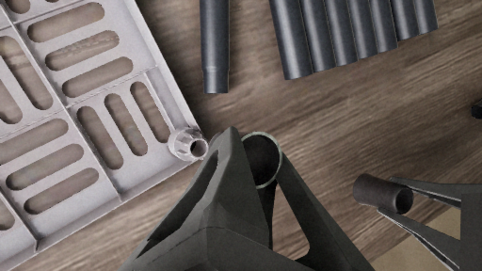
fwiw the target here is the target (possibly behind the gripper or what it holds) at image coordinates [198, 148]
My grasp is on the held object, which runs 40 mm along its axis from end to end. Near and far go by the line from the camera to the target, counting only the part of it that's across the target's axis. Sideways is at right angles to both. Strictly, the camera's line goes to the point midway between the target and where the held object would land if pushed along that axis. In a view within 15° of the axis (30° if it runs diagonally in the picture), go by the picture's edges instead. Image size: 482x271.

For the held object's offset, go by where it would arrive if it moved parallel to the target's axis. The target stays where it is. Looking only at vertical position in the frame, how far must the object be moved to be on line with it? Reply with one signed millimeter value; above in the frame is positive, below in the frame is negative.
-6.1 mm
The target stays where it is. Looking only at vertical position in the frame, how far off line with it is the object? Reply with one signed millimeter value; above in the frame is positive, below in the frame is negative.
+6.1 mm
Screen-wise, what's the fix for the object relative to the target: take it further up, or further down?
Take it further down on the screen.
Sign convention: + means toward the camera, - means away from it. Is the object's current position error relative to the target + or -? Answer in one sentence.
The error is -.
